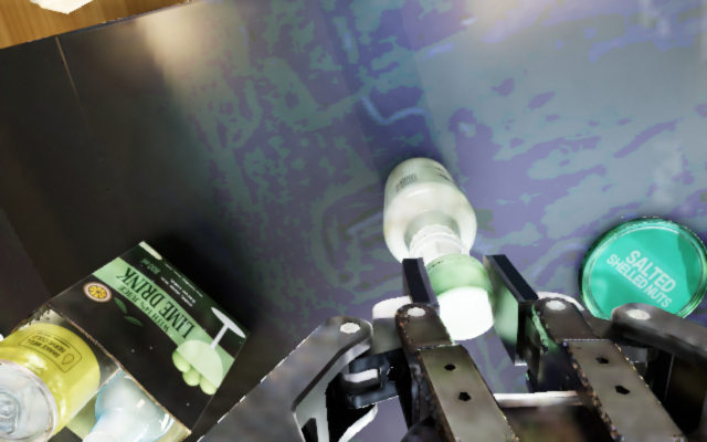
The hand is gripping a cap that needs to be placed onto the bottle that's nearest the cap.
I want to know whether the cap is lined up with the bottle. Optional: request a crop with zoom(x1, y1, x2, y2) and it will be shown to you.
zoom(410, 240, 530, 360)
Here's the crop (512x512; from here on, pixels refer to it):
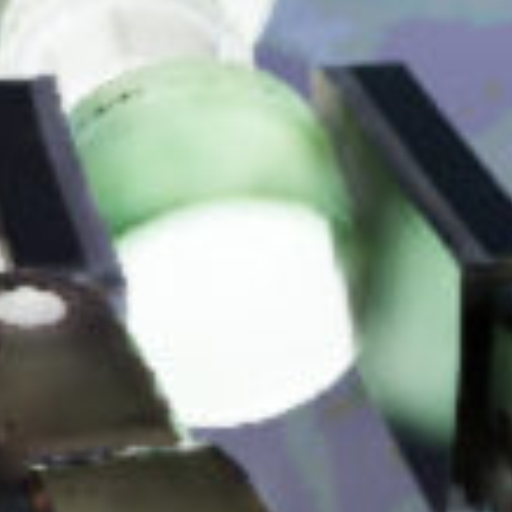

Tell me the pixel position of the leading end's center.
[180, 174]

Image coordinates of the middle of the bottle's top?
[144, 163]

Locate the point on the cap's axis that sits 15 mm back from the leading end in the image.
[215, 287]

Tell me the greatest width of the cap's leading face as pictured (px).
289 px

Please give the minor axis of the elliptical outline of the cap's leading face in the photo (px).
225 px

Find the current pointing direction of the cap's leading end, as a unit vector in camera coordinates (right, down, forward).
[0.00, -0.50, 0.87]

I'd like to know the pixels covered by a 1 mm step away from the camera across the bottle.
10.4

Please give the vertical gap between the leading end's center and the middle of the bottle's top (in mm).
3.9 mm

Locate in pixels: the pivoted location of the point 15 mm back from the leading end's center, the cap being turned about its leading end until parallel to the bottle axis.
[204, 248]

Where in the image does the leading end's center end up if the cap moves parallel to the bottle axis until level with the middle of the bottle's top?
[175, 156]

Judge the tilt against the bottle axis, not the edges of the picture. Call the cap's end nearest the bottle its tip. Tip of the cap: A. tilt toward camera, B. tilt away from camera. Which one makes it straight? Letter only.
B

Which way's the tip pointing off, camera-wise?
Toward the camera.

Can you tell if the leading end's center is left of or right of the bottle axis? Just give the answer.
Right
